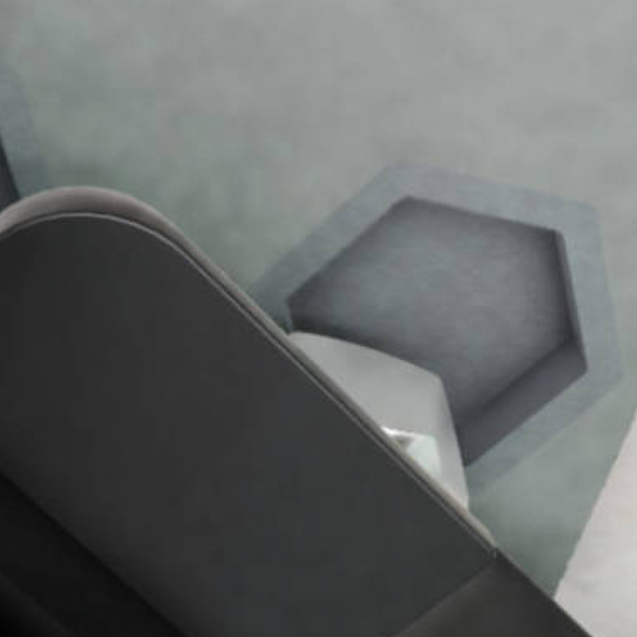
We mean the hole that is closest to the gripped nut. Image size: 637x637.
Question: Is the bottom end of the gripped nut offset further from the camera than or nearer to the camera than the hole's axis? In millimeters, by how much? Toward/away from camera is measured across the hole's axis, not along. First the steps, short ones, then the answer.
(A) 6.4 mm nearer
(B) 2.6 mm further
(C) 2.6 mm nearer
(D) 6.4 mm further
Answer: Leading end at (330,447), hole at (437,337)
Gap along the axis ≈ 11.3 mm
Pushed straight in, it lands at (321,381)
Its miss has a component of 22.2 px further from the camera
Scale that way ≈ 8.65 px/mm
Offset = 22.2 / 8.65 = 2.6 mm
Final answer: B
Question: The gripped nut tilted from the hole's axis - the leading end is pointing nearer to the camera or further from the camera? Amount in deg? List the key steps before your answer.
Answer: Leading end at (330,447)
10 mm back along its center line: (319,511)
If it were straight, that would be at (339,511)
The difference has a component of 3.3 px nearer to the camera
At about 9.18 px/mm, that's 3.3 / 9.18 = 0.4 mm
Its back end leans asin(0.4 / 10) = 2° that way, so its leading end points further from the camera
Final answer: 2° further
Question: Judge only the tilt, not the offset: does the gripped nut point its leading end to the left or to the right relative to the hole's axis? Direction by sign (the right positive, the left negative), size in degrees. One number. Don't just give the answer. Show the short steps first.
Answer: Leading end at (330,447)
10 mm back along its center line: (319,511)
If it were straight, that would be at (339,511)
The difference has a component of 19.3 px to the left
At about 11.32 px/mm, that's 19.3 / 11.32 = 1.7 mm
Its back end leans asin(1.7 / 10) = 10° that way, so its leading end points to the right
Final answer: 10
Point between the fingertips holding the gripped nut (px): (352,465)
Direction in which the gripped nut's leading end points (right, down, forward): [0.13, -0.48, 0.87]
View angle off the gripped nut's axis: 35°
